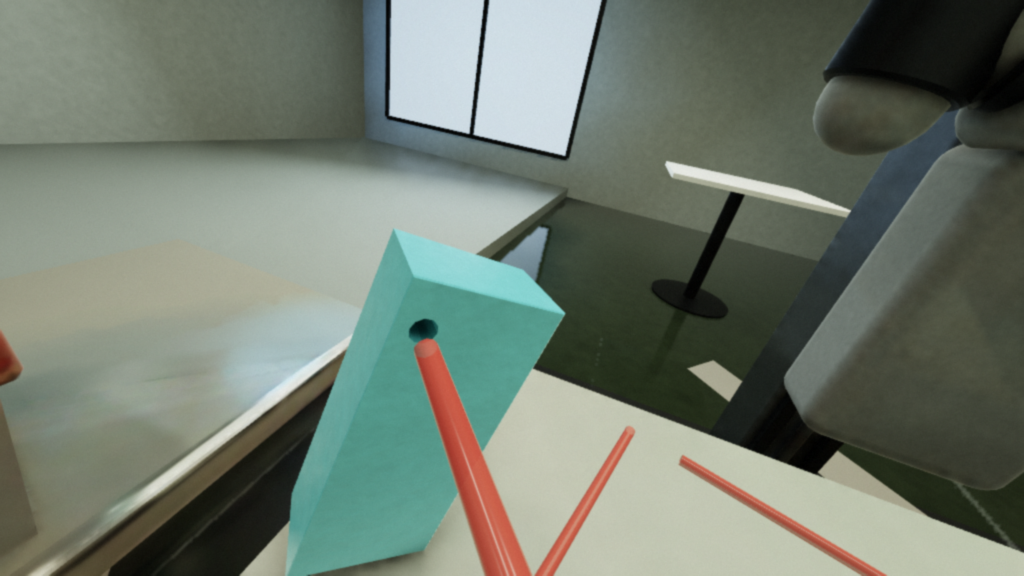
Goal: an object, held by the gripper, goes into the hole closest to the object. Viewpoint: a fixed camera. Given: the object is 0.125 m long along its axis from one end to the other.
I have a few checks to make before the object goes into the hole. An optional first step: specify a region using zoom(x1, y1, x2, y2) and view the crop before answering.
zoom(350, 260, 500, 410)
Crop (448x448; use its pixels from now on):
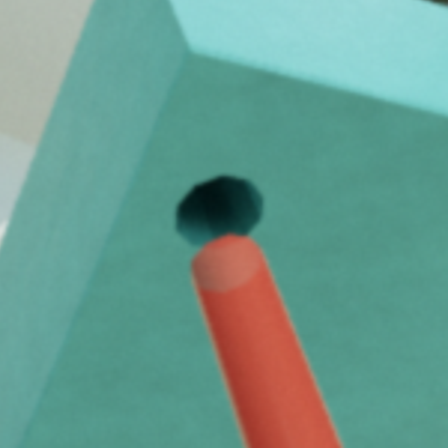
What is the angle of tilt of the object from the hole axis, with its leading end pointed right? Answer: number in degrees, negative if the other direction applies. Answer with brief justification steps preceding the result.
Leading end at (226, 263)
10 mm back along its center line: (260, 356)
If it were straight, that would be at (258, 354)
The difference has a component of 0.7 px right
At about 15.18 px/mm, that's 0.7 / 15.18 = 0.0 mm
Its tail end leans asin(0.0 / 10) = 0° that way
=> 0
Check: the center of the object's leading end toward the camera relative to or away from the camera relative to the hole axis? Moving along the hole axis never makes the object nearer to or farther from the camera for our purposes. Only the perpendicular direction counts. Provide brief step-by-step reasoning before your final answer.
Leading end at (226, 263), hole at (220, 213)
Gap along the axis ≈ 3.3 mm
Pushed straight in, it lands at (217, 237)
Its miss has a component of 22.4 px away from the camera
Scale that way ≈ 9.98 px/mm
Offset = 22.4 / 9.98 = 2.2 mm
=> Away
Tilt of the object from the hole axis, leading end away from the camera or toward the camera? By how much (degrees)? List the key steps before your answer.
If it were straight, the object would be seen about 41° from end-on
It's seen about 42° from end-on
Its tail end leans 42 - 41 = 1° away from the camera, so its leading end points toward the camera
=> 1° toward
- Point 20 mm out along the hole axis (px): (288, 399)
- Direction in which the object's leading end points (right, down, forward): [-0.42, -0.51, 0.75]
